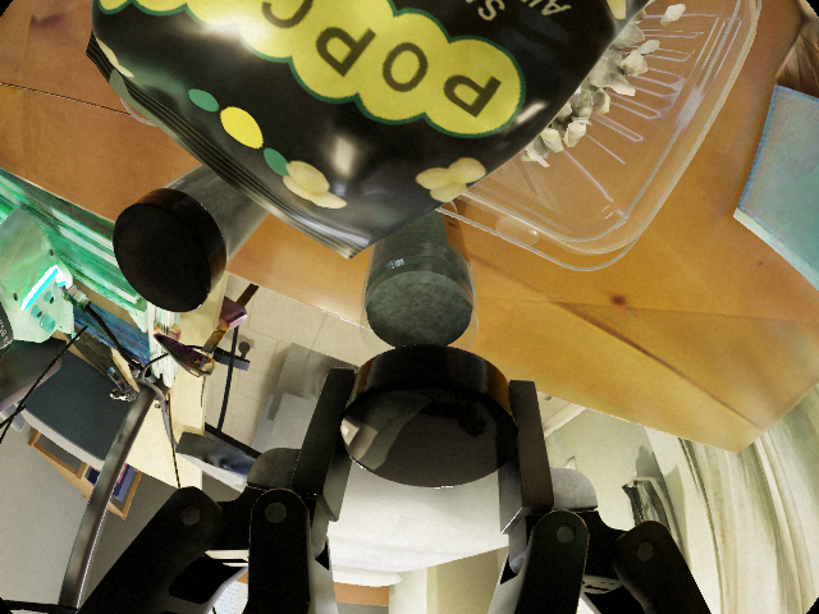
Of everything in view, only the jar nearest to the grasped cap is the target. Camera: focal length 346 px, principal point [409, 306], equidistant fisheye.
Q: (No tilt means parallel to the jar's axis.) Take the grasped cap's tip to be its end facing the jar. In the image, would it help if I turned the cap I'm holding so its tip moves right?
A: No
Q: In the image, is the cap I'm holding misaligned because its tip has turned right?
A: Yes
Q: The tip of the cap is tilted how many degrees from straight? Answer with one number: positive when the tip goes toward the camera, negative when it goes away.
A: -6°
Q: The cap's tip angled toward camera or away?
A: away
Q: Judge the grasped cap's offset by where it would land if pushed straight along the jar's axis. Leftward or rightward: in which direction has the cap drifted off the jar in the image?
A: Rightward
